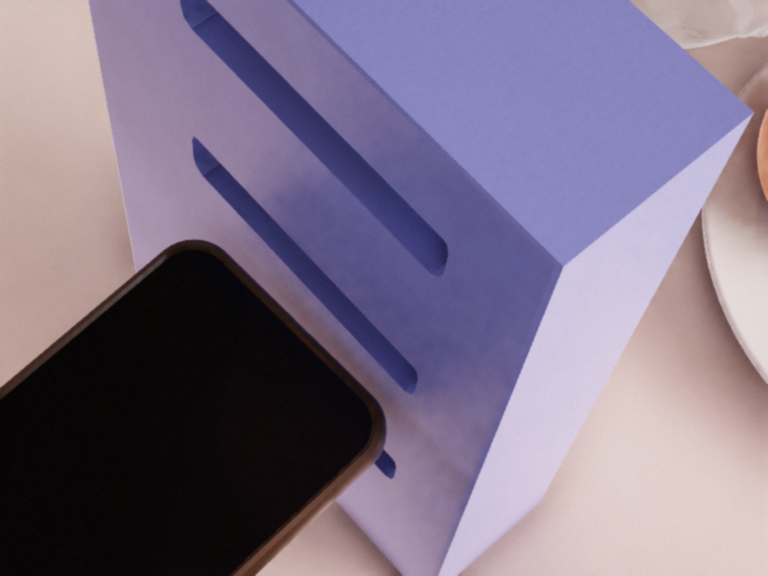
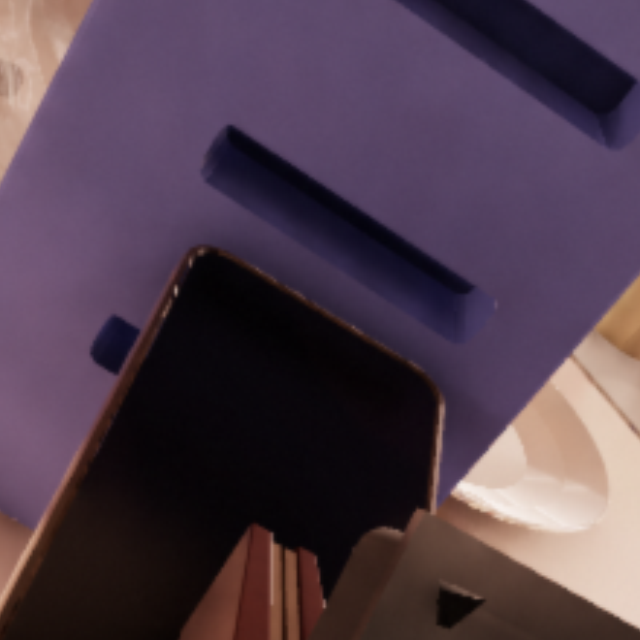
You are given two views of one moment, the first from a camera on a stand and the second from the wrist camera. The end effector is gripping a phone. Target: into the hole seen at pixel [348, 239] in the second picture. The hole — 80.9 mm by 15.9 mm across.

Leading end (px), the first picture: (298, 325)
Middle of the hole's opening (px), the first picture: (300, 264)
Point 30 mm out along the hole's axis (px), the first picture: (200, 339)
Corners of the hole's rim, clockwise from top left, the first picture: (191, 132), (419, 373), (412, 399), (194, 167)
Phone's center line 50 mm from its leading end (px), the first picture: (144, 463)
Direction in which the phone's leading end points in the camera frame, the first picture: [0.72, -0.65, 0.27]
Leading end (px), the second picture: (316, 320)
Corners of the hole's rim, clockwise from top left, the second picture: (225, 120), (501, 303), (463, 350), (193, 174)
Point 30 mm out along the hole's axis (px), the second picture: (334, 285)
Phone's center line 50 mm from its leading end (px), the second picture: (284, 435)
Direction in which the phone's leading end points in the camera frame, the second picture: [0.14, -0.56, 0.82]
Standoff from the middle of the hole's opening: 0.0040 m
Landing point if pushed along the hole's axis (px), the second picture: (318, 314)
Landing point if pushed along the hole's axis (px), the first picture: (310, 316)
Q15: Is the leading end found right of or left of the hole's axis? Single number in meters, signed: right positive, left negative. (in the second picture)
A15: -0.0016
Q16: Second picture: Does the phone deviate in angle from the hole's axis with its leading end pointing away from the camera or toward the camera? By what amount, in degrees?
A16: Toward, 6 degrees
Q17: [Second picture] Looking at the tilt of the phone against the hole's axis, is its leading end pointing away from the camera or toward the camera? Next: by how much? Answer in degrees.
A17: Toward, 6 degrees
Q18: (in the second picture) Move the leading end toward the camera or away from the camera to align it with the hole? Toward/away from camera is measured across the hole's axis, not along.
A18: Toward
